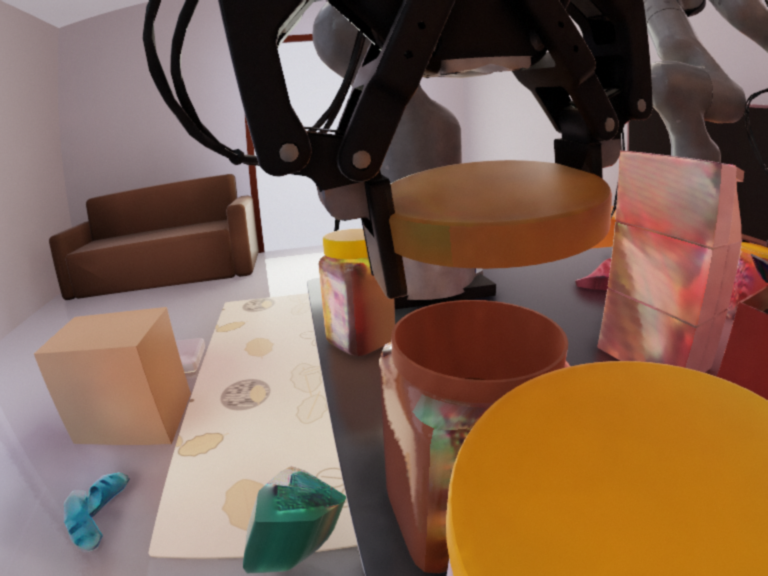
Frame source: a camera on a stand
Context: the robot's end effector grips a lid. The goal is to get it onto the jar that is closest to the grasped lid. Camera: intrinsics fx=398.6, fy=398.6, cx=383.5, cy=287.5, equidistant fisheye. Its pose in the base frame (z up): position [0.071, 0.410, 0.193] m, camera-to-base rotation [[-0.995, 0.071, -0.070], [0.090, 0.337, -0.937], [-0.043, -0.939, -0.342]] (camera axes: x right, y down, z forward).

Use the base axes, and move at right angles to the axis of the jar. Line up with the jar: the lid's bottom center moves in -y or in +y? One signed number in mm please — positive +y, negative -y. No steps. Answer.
-14.7
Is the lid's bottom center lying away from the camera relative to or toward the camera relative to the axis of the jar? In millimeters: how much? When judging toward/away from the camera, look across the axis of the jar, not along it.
Toward, 14.5 mm
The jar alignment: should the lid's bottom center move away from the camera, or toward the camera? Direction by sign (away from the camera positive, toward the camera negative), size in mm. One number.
14.5
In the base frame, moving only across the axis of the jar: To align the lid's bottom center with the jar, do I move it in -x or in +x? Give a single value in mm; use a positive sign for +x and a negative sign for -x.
-1.9
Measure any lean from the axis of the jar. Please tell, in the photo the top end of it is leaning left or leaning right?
left
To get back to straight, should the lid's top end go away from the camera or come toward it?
Away
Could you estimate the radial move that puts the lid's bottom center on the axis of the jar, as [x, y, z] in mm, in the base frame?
[-1.9, -14.7, 0.0]
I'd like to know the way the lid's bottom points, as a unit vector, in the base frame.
[-0.13, -0.13, -0.98]
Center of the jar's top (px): (480, 333)
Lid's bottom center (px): (493, 216)
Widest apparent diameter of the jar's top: 177 px
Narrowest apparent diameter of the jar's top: 82 px
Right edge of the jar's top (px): (567, 337)
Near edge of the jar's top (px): (475, 382)
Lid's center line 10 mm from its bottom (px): (491, 187)
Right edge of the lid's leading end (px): (606, 213)
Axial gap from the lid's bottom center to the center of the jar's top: 51.1 mm
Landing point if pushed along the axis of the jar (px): (487, 350)
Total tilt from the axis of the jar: 11 degrees
